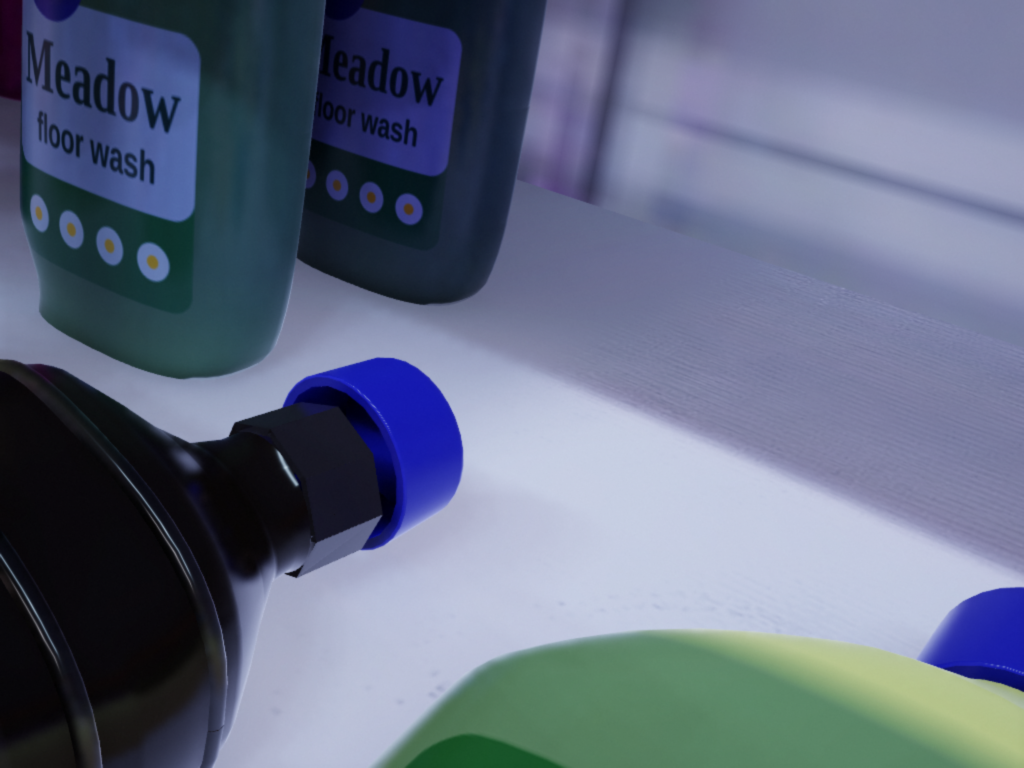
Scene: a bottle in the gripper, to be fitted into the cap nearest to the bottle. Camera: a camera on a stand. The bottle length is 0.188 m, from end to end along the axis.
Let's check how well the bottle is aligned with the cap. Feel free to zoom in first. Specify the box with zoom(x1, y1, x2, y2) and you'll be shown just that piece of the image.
zoom(0, 158, 610, 768)
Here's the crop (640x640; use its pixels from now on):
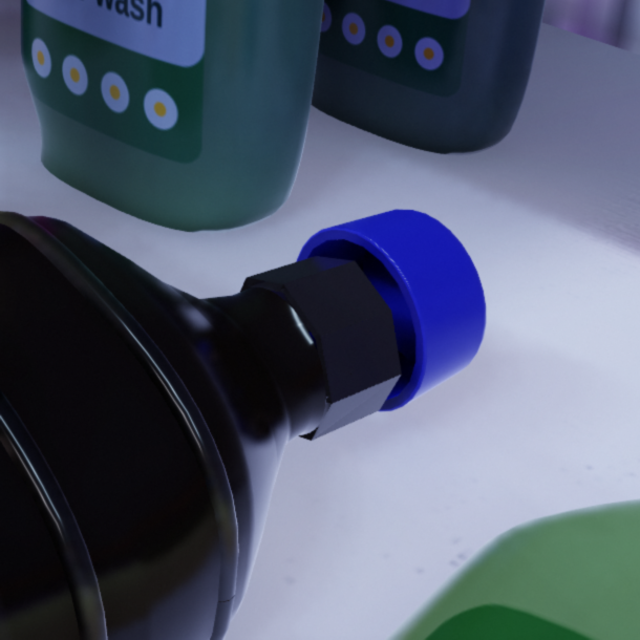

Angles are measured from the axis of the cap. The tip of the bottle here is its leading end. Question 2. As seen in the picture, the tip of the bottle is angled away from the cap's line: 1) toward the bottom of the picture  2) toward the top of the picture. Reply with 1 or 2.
1

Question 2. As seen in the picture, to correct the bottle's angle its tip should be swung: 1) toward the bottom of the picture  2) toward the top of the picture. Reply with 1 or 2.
2

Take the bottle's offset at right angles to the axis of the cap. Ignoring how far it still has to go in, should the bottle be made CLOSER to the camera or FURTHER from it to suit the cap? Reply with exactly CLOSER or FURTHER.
FURTHER

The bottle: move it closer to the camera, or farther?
Farther

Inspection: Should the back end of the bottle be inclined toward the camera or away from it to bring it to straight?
The back end should be inclined 3.3° toward the camera.

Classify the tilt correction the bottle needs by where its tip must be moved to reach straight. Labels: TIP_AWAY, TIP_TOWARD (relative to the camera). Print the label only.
TIP_AWAY

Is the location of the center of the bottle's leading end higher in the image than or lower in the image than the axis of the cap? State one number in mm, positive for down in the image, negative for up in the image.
1.3

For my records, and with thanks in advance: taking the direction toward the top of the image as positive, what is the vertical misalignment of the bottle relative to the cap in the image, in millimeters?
-1.3 mm

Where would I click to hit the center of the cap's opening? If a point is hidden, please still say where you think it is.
(355, 321)

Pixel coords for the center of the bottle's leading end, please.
(348, 332)

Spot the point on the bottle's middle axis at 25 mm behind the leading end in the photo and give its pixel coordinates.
(213, 382)

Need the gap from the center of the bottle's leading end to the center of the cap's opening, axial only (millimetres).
3.8

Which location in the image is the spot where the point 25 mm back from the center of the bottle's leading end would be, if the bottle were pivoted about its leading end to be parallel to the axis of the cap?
(221, 388)

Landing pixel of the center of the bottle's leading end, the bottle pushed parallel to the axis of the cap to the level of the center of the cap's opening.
(365, 325)
